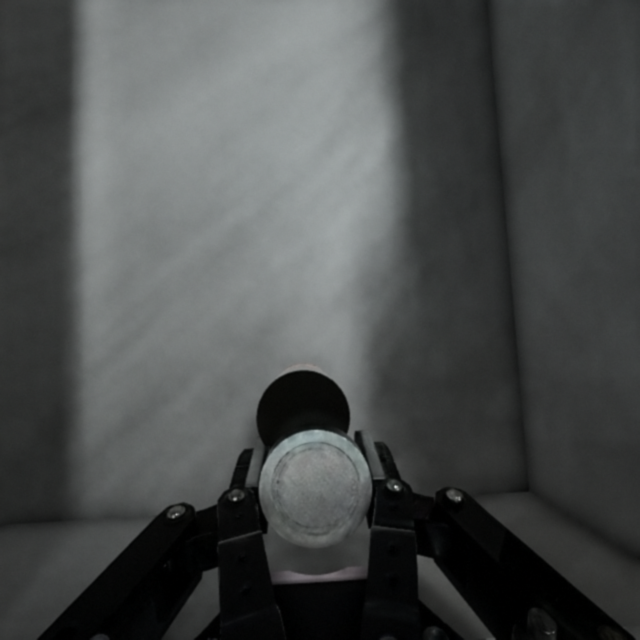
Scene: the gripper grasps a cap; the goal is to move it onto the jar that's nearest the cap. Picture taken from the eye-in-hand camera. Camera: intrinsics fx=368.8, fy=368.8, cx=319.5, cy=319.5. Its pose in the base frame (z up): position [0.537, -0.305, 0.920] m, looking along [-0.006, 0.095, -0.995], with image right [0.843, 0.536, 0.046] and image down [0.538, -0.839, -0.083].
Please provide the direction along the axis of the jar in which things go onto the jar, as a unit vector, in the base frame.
[0.00, 0.00, -1.00]
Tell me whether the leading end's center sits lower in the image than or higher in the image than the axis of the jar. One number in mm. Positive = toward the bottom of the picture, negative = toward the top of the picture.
20.2
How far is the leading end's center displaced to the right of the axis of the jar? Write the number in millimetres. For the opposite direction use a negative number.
4.5
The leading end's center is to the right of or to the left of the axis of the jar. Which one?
Right
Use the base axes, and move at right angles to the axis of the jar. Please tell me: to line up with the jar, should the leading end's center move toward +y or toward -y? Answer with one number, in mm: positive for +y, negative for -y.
14.6
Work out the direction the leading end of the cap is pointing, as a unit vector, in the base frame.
[0.02, 0.00, -1.00]
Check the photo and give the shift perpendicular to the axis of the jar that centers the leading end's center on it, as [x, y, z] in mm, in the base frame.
[-14.6, 14.6, 0.0]
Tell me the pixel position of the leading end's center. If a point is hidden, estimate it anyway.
[315, 476]
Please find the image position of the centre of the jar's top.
[303, 417]
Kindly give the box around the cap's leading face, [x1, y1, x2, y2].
[262, 423, 366, 531]
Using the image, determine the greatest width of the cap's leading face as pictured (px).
108 px
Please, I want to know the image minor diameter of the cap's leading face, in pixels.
103 px
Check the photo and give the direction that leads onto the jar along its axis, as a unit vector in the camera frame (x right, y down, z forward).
[-0.05, 0.08, 1.00]
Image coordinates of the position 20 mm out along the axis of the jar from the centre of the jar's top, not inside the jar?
[303, 427]
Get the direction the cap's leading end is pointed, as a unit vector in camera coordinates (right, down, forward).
[-0.03, 0.09, 1.00]
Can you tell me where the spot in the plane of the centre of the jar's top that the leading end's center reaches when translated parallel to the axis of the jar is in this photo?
[314, 465]
